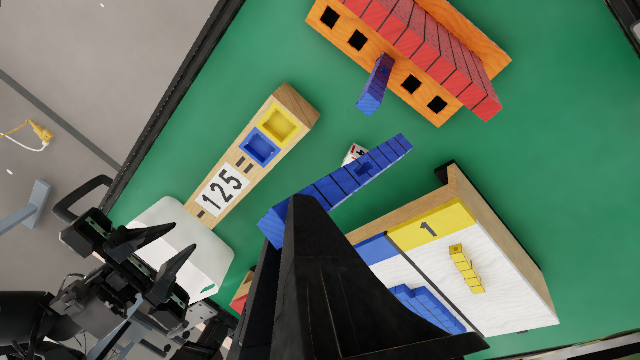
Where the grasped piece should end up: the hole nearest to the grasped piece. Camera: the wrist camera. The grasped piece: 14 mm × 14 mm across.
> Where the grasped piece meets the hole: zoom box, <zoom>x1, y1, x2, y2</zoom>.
<zoom>290, 50, 460, 220</zoom>
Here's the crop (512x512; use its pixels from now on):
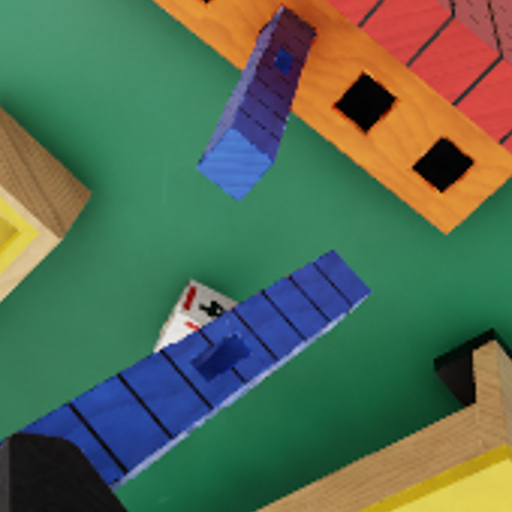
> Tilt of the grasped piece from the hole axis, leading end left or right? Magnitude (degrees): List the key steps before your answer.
Leading end at [332, 288]
50 mm back along its center line: [245, 347]
If it were straight, that would be at [315, 406]
The difference has a component of 77.6 px left
At about 5.0 px/mm, that's 77.6 / 5.0 = 15.5 mm
Its tail end leans asin(15.5 / 50) = 18° that way, so its leading end points right
Final answer: Right, 18 degrees
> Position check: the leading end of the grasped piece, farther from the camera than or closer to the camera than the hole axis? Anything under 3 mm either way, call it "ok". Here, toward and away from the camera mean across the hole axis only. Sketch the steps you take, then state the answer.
Leading end at [332, 288], hole at [365, 103]
Gap along the axis ≈ 132.7 mm
Pushed straight in, it lands at [359, 108]
Its miss has a component of 6.0 px farther from the camera
Scale that way ≈ 2.84 px/mm
Offset = 6.0 / 2.84 = 2.1 mm
Final answer: ok
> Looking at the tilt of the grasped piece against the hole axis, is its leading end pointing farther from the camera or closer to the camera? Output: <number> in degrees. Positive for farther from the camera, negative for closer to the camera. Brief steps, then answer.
Leading end at [332, 288]
50 mm back along its center line: [245, 347]
If it were straight, that would be at [315, 406]
The difference has a component of 39.8 px closer to the camera
At about 4.08 px/mm, that's 39.8 / 4.08 = 9.8 mm
Its tail end leans asin(9.8 / 50) = 11° that way, so its leading end points farther from the camera
Final answer: +11
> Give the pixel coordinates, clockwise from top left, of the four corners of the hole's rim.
[363, 70], [400, 99], [366, 135], [331, 106]
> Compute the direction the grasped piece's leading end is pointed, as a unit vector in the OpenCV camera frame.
[0.55, -0.32, 0.77]
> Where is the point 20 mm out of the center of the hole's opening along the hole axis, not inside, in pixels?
[362, 122]
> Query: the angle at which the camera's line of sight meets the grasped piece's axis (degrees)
25 degrees
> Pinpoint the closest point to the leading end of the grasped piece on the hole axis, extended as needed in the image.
[341, 282]
